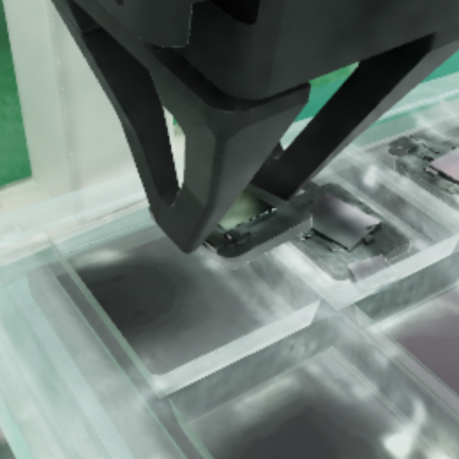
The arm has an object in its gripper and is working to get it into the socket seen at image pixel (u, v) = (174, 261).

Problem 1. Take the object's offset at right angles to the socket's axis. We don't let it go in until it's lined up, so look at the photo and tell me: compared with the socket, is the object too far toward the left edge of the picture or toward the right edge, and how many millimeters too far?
Toward the right edge, 14.6 mm
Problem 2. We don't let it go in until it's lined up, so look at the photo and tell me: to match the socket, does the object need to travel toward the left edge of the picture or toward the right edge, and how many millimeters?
Toward the left edge, 14.6 mm
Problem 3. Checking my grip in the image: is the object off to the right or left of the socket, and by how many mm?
Right, 14.6 mm
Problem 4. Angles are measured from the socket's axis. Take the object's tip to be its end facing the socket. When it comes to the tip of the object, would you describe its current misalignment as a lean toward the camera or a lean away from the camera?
Toward
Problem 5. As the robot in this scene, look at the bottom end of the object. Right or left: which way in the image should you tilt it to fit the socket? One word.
left
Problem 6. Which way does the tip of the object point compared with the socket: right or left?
Right
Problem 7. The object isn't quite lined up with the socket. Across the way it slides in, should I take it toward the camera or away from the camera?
toward
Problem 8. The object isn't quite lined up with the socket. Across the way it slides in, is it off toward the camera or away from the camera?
away
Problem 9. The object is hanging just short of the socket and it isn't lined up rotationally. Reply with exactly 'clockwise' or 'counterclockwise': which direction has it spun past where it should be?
counterclockwise
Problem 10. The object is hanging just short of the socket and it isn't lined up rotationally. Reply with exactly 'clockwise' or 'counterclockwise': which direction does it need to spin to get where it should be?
clockwise
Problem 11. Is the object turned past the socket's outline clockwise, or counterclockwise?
counterclockwise
